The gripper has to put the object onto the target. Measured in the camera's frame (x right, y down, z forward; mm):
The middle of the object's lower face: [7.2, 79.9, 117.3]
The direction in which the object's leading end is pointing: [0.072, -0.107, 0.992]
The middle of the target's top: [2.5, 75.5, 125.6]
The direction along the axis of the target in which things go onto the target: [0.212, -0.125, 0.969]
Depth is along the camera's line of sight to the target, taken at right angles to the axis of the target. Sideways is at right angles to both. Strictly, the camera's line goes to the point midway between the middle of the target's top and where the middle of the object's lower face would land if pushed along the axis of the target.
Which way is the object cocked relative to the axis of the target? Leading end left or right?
left
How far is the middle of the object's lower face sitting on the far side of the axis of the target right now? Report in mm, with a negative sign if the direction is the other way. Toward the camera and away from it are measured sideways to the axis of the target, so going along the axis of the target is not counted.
2.0
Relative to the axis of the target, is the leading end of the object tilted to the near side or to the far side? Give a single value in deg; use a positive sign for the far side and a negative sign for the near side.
2.8
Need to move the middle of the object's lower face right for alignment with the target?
no
